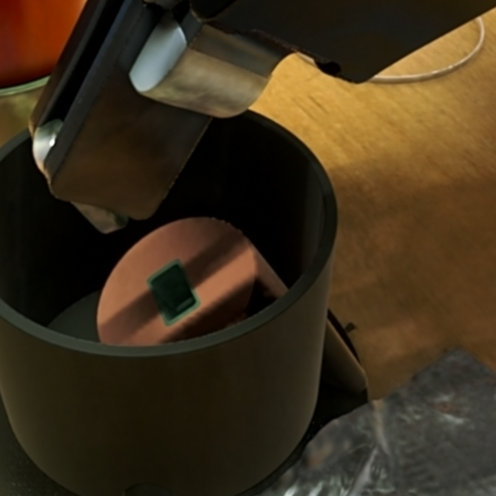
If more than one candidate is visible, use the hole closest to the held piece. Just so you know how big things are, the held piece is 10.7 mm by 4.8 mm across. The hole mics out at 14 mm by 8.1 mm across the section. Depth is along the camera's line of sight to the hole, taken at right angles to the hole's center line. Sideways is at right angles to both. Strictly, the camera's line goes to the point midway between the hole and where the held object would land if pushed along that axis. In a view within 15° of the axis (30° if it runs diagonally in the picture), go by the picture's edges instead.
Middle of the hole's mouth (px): (172, 291)
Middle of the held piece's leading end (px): (119, 216)
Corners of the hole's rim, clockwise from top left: (149, 281), (177, 262), (197, 302), (167, 322)
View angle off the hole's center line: 44.1°
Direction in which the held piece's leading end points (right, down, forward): [0.50, 0.58, 0.64]
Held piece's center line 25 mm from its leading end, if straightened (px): (45, 138)
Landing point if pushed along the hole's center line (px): (200, 303)

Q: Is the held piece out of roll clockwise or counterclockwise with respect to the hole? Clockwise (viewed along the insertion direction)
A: Clockwise

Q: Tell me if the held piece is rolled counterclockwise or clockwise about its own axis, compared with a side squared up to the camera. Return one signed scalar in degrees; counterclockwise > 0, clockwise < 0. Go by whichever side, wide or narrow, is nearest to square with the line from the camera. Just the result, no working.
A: -34.0

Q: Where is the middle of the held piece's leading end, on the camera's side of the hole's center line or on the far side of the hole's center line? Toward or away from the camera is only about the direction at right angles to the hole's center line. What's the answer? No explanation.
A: Camera's side

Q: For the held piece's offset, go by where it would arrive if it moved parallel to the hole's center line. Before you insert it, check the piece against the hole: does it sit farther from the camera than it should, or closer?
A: Closer
